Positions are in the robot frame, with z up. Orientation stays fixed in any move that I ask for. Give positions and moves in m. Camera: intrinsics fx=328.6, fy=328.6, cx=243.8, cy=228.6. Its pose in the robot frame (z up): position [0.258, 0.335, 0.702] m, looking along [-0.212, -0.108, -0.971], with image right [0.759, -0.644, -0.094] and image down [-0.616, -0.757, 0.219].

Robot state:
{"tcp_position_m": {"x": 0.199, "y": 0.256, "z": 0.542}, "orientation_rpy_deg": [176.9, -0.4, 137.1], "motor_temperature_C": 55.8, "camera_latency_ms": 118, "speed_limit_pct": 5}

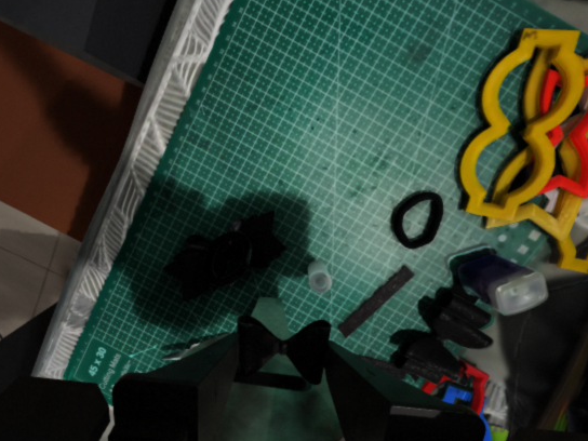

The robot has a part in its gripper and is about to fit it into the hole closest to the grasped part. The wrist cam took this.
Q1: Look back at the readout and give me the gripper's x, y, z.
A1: {"x": 0.199, "y": 0.256, "z": 0.542}
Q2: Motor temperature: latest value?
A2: 55.8 C
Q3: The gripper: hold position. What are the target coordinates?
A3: {"x": 0.199, "y": 0.256, "z": 0.542}
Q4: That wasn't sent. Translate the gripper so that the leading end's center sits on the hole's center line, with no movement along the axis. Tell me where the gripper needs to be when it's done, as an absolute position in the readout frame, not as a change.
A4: {"x": 0.192, "y": 0.263, "z": 0.542}
